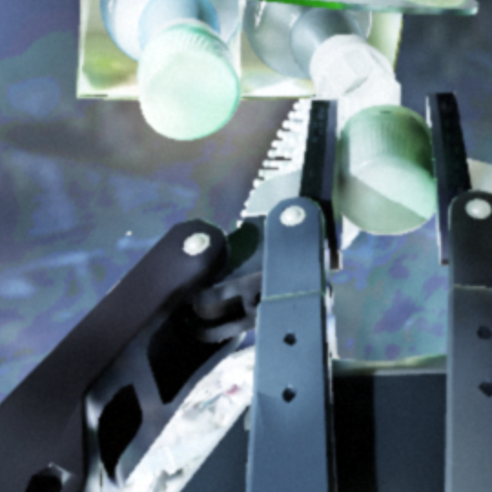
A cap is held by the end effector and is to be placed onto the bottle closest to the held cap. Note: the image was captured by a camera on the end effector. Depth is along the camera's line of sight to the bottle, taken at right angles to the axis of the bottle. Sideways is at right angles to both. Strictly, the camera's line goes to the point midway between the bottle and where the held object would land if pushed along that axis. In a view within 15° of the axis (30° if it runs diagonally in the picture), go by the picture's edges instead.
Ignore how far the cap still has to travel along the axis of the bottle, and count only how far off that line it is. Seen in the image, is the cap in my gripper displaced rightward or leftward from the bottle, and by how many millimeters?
Leftward, 2 mm
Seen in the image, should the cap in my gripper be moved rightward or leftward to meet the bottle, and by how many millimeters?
Rightward, 2 mm
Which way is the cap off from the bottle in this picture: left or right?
left
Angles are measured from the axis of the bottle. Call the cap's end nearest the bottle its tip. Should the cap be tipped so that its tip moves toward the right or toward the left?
Its tip should move toward the left.
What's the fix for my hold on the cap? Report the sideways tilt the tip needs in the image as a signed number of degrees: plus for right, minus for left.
-21°
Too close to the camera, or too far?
Too far.
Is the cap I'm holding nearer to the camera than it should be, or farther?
It's farther than it should be.
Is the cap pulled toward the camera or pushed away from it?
pushed
